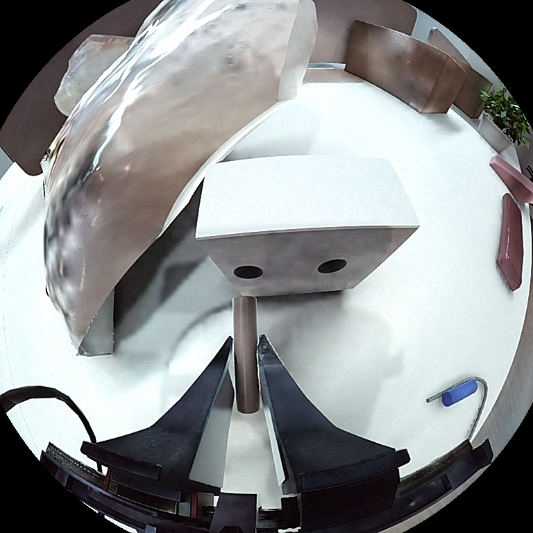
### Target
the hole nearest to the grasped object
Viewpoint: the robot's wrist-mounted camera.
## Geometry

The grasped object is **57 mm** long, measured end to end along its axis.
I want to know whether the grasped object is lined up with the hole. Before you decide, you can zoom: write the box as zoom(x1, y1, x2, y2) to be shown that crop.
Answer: zoom(150, 190, 330, 370)
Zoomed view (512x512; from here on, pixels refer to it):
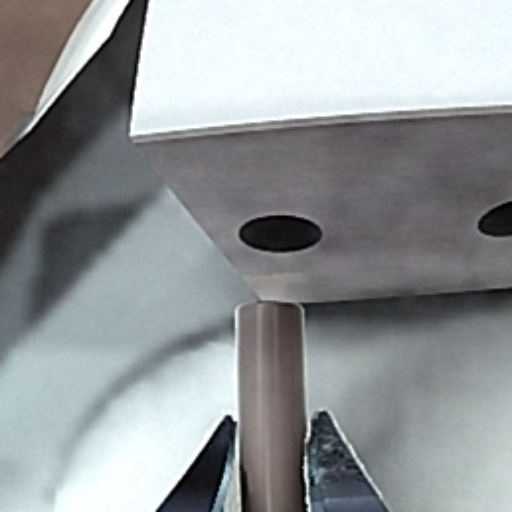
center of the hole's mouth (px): (280, 235)
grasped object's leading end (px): (270, 307)
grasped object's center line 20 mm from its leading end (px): (273, 420)
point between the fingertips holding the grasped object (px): (275, 439)
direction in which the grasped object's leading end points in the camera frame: [-0.04, -0.96, 0.29]
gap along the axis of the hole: 10 mm
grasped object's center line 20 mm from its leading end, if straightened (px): (273, 420)
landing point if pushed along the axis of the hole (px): (269, 255)
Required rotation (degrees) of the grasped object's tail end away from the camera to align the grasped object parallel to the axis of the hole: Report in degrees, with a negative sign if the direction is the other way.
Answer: -4
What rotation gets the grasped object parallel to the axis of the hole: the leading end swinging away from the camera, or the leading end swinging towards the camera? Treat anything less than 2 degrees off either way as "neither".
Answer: away
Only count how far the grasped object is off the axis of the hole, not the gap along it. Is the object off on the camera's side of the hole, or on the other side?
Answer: the other side
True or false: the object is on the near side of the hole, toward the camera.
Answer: False
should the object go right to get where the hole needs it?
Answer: yes
